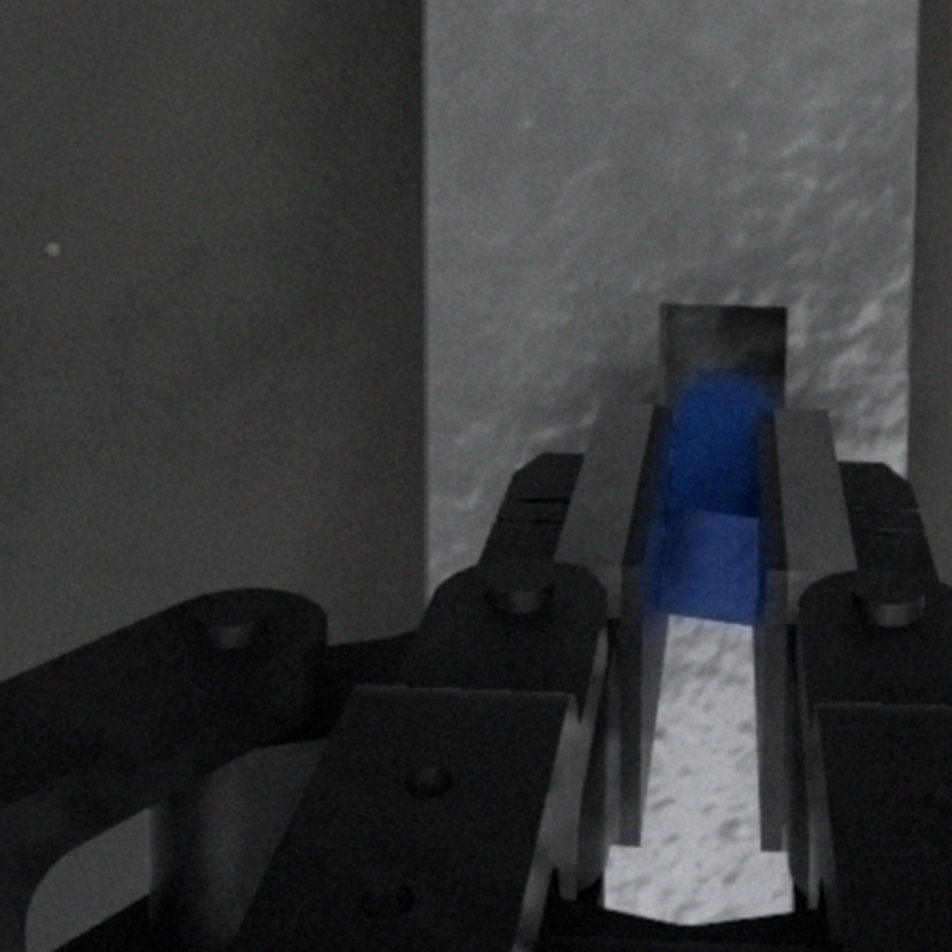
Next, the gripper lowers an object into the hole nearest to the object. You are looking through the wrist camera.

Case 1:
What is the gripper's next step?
Twist the object 7° counterclockwise, as seen from its back end. Move the object 3.6 mm toward the camera. Then guide it straight in.
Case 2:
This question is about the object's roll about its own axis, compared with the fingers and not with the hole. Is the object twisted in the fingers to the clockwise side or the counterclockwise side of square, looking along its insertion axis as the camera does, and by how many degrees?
the clockwise side, 7 degrees
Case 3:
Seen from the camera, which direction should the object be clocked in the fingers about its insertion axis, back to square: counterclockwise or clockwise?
counterclockwise
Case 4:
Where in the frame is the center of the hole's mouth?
(721, 423)
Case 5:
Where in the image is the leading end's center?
(716, 459)
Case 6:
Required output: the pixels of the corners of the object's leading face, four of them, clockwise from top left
(696, 368), (761, 377), (735, 550), (672, 540)
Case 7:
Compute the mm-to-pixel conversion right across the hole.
9.9
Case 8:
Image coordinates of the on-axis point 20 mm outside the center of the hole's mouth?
(714, 500)
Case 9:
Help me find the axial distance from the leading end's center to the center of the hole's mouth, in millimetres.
0.6
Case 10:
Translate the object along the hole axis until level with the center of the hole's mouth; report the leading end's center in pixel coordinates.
(716, 457)
